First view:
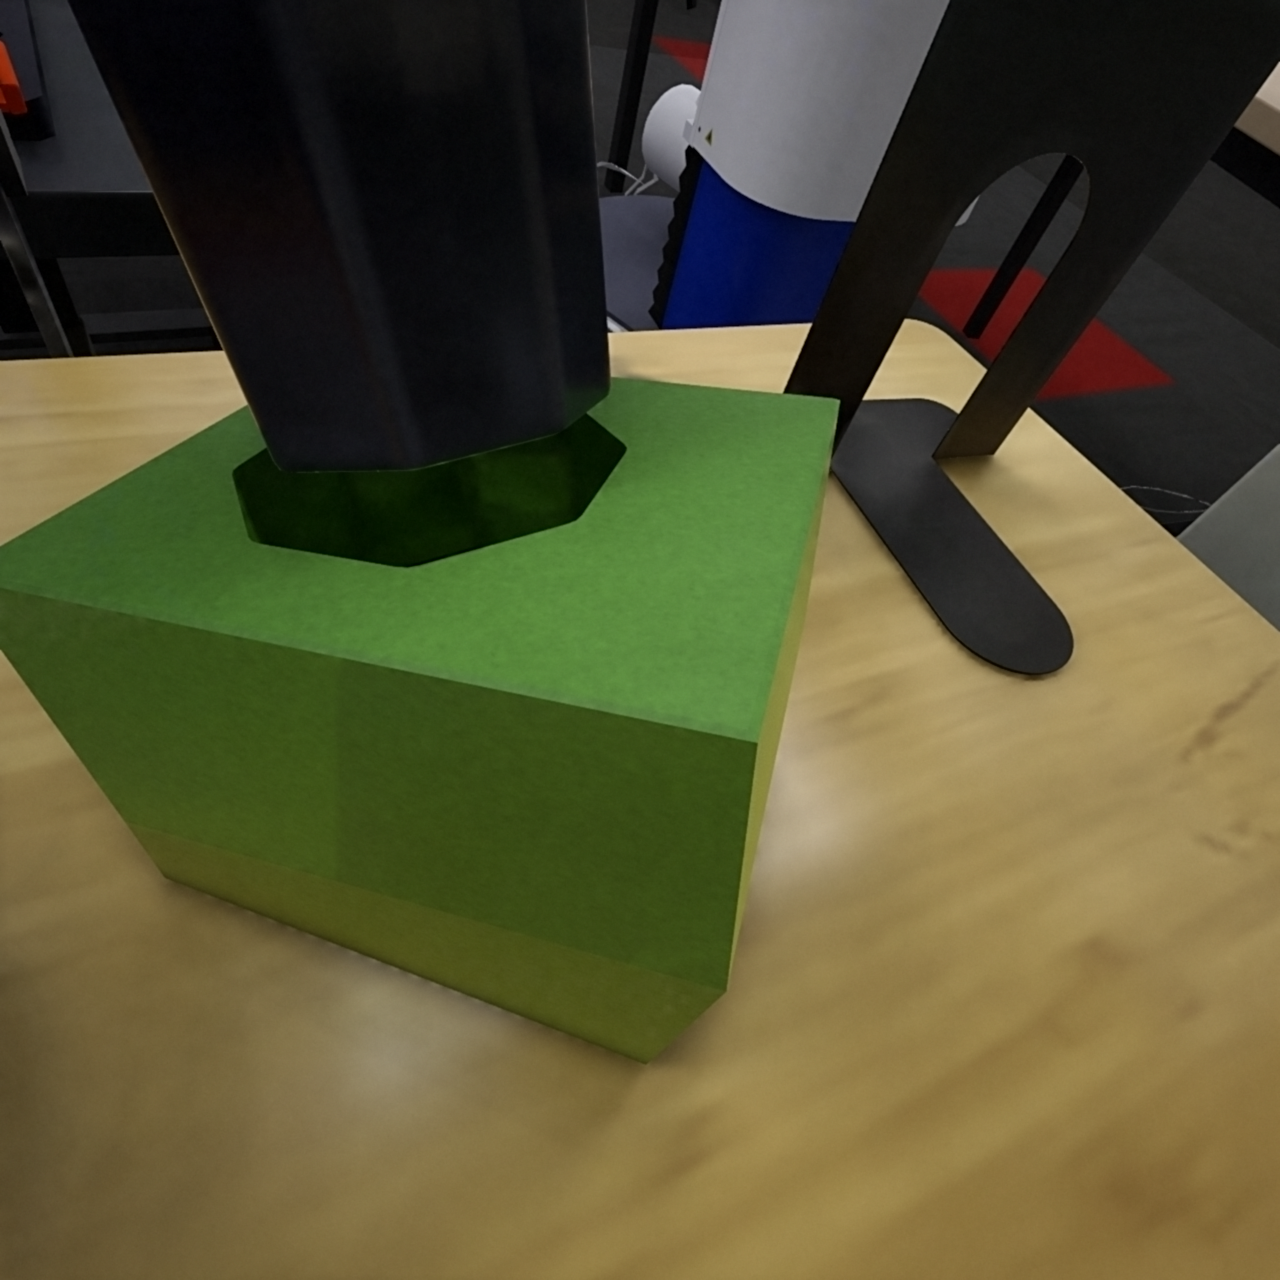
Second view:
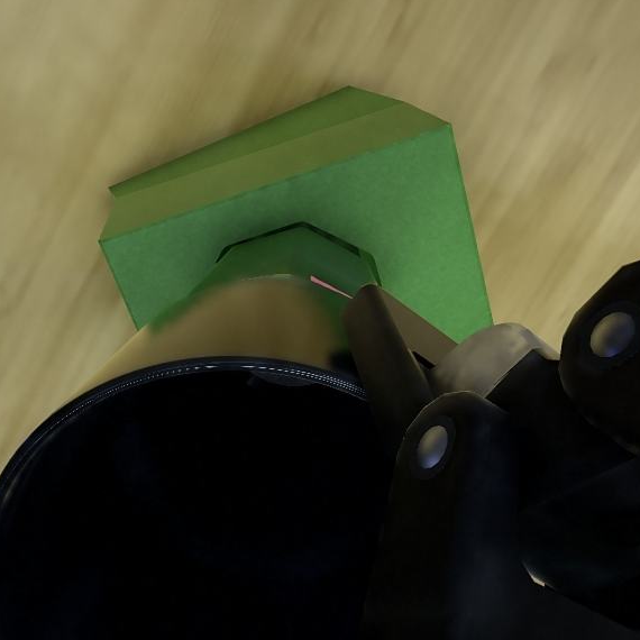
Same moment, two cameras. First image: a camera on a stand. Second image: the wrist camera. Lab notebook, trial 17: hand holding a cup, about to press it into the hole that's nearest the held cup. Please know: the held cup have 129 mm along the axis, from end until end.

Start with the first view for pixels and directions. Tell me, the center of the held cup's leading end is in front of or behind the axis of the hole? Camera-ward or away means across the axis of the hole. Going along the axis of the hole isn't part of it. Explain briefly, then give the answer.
The first view: leading end at (442,420), hole at (433,459)
The second view: leading end at (293,316), hole at (292,320)
Let g be the gap along the axis, d the offset away from the first view's camera, and s the offset to the right in the first view
s ≈ 2.5 mm
In the first view it looks 5.7 mm out along the axis: 0.91 g + 0.42 d = 5.7
In the second view it looks -1.1 mm out along the axis: 0.41 g - 0.75 d - 0.52 s = -1.1
Solving: g = 5.1 mm, d = 2.5 mm
=> behind
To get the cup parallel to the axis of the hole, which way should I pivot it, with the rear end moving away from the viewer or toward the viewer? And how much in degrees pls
10° toward
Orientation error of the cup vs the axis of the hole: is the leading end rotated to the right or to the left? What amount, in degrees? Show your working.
Leading end at (442,420)
30 mm back along its center line: (389,209)
If it were straight, that would be at (402,211)
The difference has a component of 13.0 px to the left
At about 7.37 px/mm, that's 13.0 / 7.37 = 1.8 mm
Its rear end leans asin(1.8 / 30) = 3° that way, so its leading end points to the right
=> 3° right
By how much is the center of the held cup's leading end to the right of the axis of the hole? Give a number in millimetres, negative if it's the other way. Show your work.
Leading end at (442,420), hole at (433,459)
Gap along the axis ≈ 5.2 mm
Pushed straight in, it lands at (447,450)
Its miss has a component of 15.4 px to the right
Scale that way ≈ 6.2 px/mm
Offset = 15.4 / 6.2 = 2.5 mm
=> 2.5
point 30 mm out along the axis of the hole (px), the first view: (393,258)
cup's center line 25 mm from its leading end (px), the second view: (288,345)
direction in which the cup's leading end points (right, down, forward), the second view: [0.05, -0.32, 0.94]
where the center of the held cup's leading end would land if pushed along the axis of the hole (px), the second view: (291,309)
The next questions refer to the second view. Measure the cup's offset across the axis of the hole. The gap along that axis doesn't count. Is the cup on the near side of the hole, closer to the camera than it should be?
Yes
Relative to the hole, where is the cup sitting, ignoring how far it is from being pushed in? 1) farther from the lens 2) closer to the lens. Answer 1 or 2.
2
